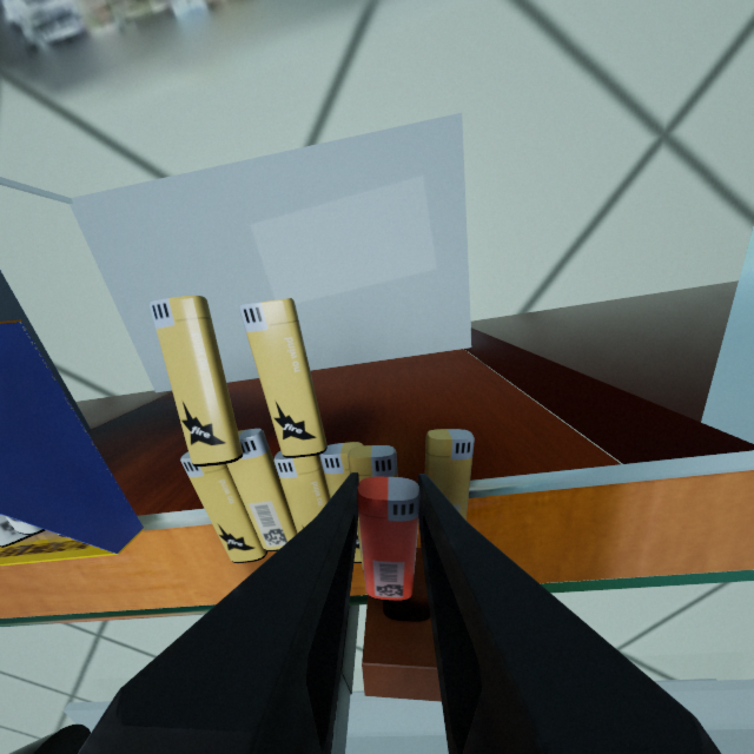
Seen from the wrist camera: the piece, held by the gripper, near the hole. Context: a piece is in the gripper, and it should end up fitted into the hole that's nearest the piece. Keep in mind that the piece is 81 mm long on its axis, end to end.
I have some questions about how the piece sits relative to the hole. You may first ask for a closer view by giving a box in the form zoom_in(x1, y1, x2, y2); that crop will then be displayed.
zoom_in(290, 400, 540, 650)
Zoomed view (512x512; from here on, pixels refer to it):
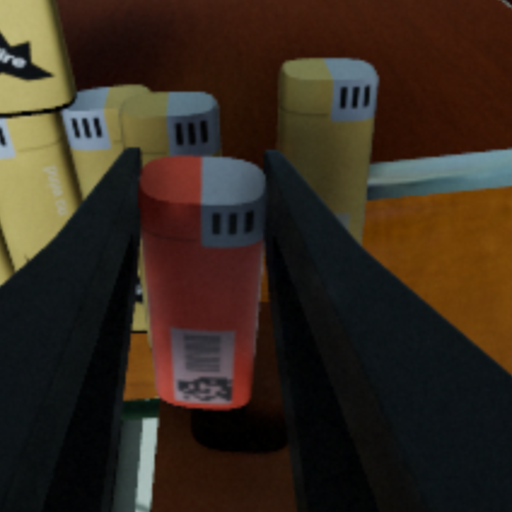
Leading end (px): (203, 385)
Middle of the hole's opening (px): (240, 423)
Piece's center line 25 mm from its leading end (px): (203, 334)
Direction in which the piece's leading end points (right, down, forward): [0.03, 0.88, 0.48]
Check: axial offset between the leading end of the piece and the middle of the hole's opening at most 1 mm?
No
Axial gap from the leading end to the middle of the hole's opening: 10.0 mm
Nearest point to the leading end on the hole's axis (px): (240, 397)
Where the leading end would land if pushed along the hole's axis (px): (204, 410)
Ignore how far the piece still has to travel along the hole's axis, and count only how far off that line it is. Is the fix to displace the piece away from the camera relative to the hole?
No
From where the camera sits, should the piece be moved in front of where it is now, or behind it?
in front
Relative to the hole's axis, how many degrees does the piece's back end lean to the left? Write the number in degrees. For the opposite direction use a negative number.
-1
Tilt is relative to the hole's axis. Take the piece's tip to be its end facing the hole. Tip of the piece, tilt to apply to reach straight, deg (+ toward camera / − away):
10°
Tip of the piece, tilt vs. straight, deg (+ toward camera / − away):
-10°
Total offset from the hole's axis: 9.8 mm
